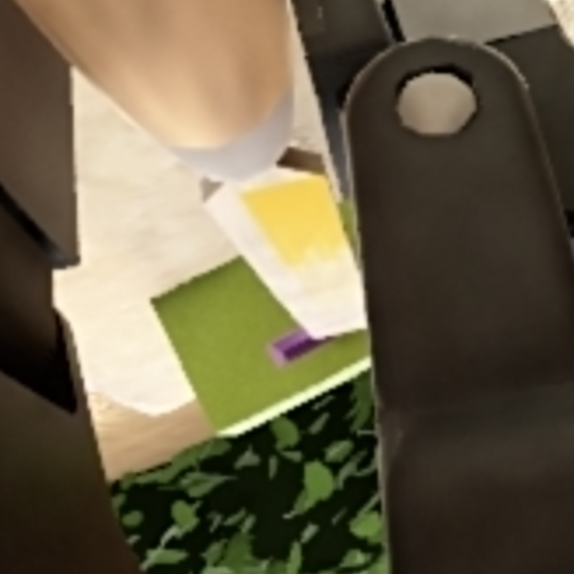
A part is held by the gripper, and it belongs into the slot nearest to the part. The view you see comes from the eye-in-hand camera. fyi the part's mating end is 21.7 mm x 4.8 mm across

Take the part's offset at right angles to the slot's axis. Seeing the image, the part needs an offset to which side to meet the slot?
The left

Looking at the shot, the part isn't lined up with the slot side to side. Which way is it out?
Right

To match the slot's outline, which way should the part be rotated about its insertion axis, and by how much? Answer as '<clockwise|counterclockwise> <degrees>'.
counterclockwise 16

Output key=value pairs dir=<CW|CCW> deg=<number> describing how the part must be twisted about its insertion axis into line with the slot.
dir=CCW deg=16

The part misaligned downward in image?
No
